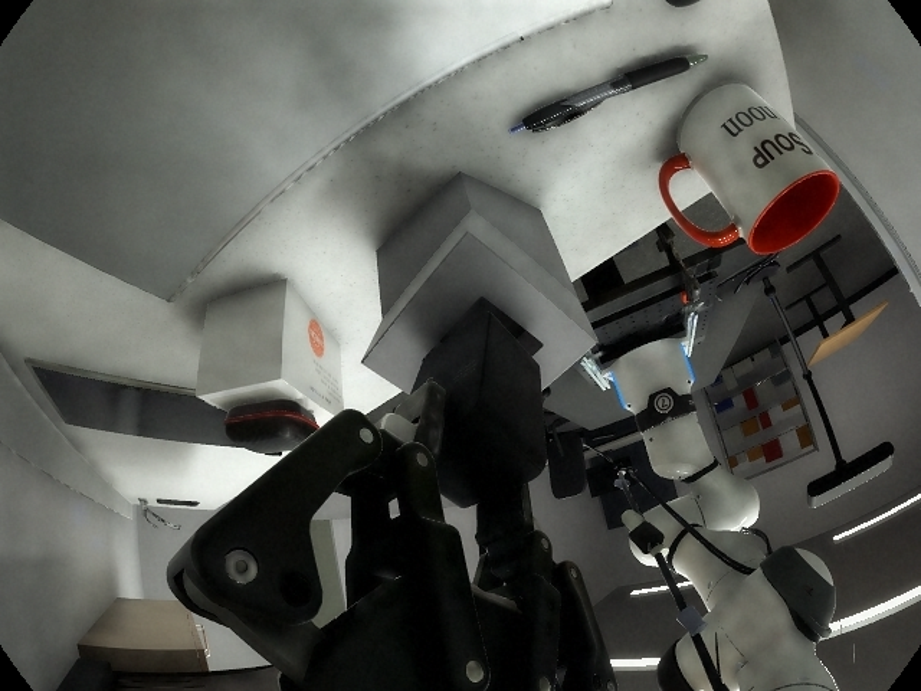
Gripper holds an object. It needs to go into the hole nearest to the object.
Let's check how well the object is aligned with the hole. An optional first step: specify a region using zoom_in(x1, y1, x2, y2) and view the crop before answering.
zoom_in(330, 230, 650, 550)
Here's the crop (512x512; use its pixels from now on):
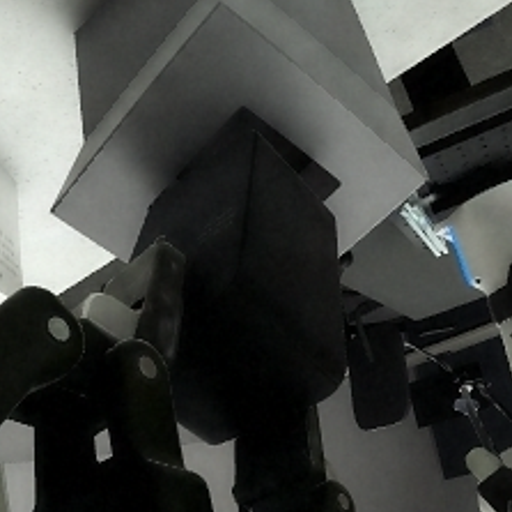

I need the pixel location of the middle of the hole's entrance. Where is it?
[242, 196]

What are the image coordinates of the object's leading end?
[241, 204]

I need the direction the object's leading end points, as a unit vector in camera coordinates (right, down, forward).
[0.12, -0.52, 0.84]

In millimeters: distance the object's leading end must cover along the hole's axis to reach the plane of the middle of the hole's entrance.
5 mm

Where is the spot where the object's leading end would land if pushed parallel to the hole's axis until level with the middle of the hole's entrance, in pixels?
[241, 197]

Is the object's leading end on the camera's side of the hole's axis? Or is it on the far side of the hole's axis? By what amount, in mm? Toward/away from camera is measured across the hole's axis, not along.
0 mm

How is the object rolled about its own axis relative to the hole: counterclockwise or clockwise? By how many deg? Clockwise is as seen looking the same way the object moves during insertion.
9 degrees clockwise

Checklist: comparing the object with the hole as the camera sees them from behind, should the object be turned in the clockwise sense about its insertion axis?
No

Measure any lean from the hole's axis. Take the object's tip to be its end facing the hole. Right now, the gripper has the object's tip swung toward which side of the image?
Right

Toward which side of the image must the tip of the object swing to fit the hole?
Left
